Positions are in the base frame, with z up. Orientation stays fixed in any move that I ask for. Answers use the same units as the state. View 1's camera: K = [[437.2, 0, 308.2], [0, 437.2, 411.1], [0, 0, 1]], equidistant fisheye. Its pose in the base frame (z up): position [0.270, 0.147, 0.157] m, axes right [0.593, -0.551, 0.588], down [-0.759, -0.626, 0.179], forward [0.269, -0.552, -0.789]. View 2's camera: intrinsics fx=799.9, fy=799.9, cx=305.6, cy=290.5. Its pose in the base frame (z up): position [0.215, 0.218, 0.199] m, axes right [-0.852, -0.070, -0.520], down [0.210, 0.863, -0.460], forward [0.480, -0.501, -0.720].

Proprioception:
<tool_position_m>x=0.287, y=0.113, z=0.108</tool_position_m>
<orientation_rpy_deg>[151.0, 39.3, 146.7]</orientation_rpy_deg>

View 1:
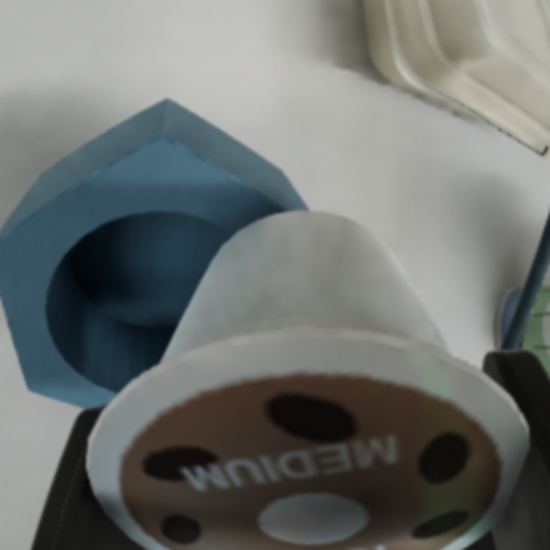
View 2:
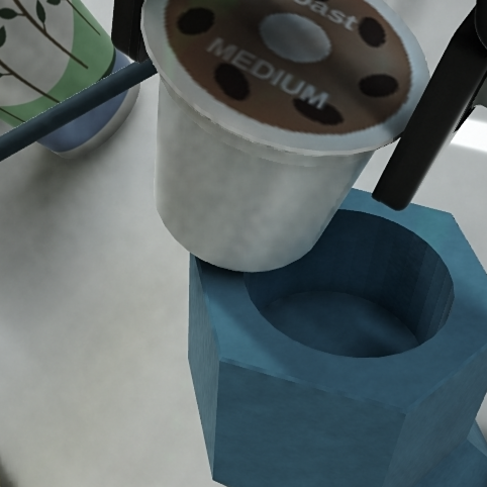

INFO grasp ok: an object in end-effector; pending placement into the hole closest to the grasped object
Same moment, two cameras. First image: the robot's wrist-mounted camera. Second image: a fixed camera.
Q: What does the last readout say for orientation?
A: [151.0, 39.3, 146.7]

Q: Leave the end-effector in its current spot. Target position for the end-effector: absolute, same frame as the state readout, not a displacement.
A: x=0.287, y=0.113, z=0.108

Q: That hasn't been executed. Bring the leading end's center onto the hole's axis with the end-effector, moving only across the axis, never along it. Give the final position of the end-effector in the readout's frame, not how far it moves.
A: x=0.265, y=0.125, z=0.096
